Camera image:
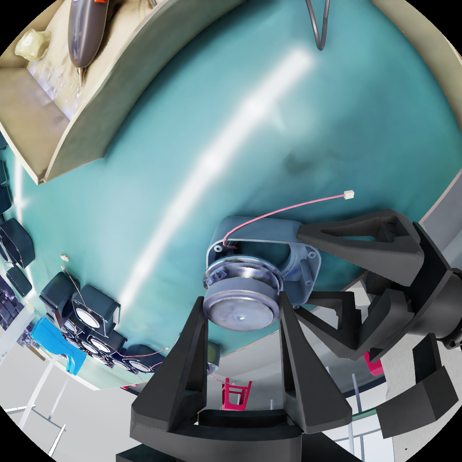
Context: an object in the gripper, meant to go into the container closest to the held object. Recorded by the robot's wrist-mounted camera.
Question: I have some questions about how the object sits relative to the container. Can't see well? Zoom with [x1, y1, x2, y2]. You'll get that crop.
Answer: [90, 120, 370, 400]
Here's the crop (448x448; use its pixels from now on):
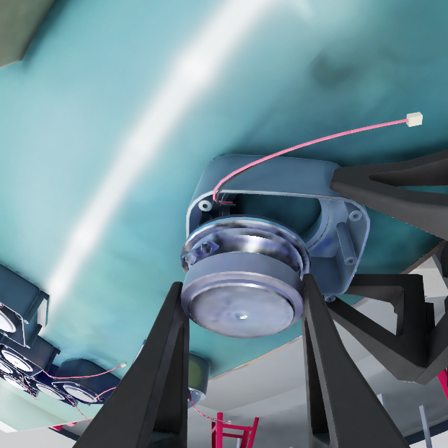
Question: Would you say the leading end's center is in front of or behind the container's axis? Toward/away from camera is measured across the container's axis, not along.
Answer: in front
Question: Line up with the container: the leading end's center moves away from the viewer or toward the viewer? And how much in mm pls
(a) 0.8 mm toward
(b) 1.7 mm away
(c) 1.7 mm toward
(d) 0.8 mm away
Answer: b
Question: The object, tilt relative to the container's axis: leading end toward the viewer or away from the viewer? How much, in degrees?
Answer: toward, 4.5°
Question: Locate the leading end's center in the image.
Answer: (245, 261)
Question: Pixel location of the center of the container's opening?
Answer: (276, 249)
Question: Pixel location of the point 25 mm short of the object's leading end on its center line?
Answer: (241, 313)
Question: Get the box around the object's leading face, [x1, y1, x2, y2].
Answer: [183, 214, 309, 296]
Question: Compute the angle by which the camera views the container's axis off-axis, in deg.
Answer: 42.8°
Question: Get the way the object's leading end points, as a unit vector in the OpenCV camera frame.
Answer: [0.11, -0.56, 0.82]
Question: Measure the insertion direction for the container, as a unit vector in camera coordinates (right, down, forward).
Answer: [0.11, -0.50, 0.86]
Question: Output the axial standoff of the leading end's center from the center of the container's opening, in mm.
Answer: 9.6 mm
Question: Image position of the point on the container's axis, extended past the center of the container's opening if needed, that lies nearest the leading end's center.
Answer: (276, 265)
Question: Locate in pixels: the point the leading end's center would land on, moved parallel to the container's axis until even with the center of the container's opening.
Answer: (247, 246)
